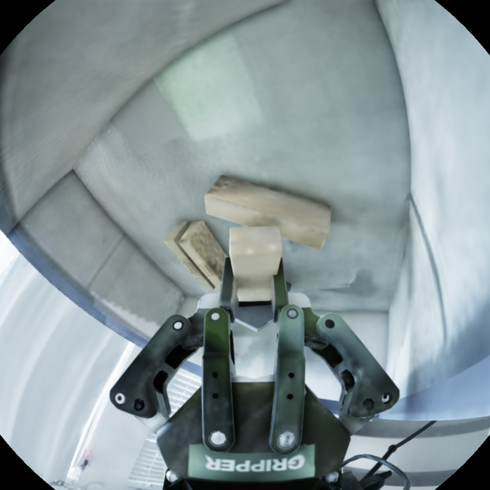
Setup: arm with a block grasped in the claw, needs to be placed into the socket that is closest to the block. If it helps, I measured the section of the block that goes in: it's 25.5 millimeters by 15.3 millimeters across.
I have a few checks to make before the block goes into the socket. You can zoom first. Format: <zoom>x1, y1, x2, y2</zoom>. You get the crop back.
<zoom>210, 230, 310, 330</zoom>
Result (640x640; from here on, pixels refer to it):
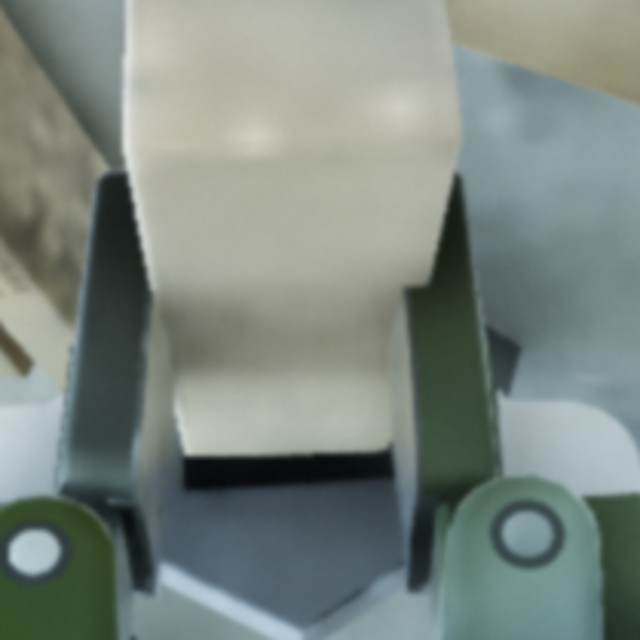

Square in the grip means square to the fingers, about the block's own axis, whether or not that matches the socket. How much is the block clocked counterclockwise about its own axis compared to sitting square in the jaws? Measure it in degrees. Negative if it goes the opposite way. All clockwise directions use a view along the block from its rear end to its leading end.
1

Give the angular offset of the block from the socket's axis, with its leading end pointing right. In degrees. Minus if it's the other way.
0

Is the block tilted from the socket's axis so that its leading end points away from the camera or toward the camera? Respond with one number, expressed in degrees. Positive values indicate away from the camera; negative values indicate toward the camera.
-4

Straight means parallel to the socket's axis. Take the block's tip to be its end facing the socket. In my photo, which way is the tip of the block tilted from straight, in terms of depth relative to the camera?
Toward the camera

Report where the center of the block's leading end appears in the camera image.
[284, 397]

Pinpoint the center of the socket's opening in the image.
[287, 405]

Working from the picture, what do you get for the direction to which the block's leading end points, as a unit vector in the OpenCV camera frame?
[0.06, 0.53, 0.85]

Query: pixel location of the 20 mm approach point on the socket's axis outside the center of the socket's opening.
[284, 359]

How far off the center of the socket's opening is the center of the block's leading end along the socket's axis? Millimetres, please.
5.3 mm

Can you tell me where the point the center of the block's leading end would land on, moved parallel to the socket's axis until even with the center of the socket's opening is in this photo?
[285, 409]
